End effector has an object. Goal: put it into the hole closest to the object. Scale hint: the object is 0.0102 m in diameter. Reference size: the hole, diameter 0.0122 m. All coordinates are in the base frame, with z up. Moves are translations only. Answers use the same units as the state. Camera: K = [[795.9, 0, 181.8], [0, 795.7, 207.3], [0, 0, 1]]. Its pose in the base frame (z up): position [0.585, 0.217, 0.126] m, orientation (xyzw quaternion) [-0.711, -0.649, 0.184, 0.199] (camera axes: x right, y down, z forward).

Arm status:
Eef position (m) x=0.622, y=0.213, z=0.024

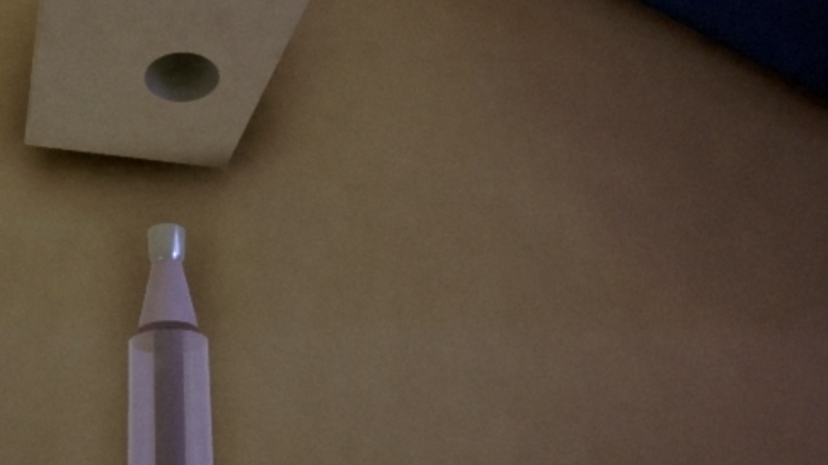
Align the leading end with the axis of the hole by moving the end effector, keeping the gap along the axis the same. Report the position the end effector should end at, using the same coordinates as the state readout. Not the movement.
x=0.622, y=0.216, z=0.021
